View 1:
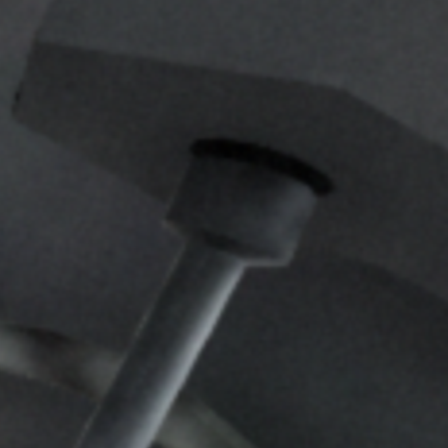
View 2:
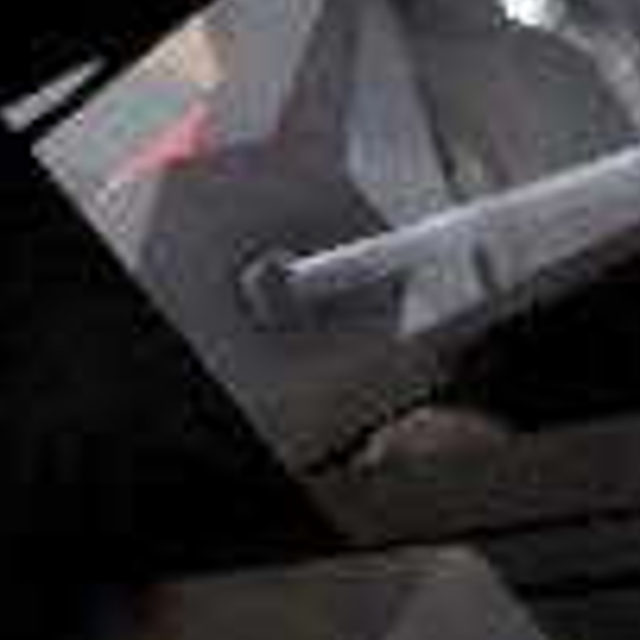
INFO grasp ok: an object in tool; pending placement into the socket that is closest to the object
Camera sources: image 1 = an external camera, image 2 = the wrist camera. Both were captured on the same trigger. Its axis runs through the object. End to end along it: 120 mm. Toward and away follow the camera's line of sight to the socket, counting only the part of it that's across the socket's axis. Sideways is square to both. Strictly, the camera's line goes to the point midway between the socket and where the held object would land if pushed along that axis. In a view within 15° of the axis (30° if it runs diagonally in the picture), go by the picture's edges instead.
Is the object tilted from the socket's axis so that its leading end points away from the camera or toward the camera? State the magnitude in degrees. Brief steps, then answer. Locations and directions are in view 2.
If it were straight, the object would be seen about 28° from end-on
It's seen about 33° from end-on
Its back end leans 33 - 28 = 5° away from the camera, so its leading end points toward the camera
Answer: 5° toward

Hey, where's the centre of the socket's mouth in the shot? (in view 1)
[260, 167]

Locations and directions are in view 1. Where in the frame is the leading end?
[253, 176]

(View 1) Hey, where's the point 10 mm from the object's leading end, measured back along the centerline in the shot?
[177, 322]

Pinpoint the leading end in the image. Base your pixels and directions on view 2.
[273, 292]

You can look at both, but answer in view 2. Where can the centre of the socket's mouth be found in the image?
[274, 290]

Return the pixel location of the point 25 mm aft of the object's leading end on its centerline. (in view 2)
[417, 243]

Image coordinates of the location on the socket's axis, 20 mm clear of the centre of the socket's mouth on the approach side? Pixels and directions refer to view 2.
[371, 252]

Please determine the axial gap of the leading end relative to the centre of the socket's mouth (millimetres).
0.8

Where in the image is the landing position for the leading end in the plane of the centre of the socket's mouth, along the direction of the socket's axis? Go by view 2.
[269, 293]

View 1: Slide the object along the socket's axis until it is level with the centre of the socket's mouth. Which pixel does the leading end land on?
[259, 164]

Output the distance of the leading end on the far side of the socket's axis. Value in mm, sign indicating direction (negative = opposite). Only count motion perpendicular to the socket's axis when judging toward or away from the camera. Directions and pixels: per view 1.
-0.6
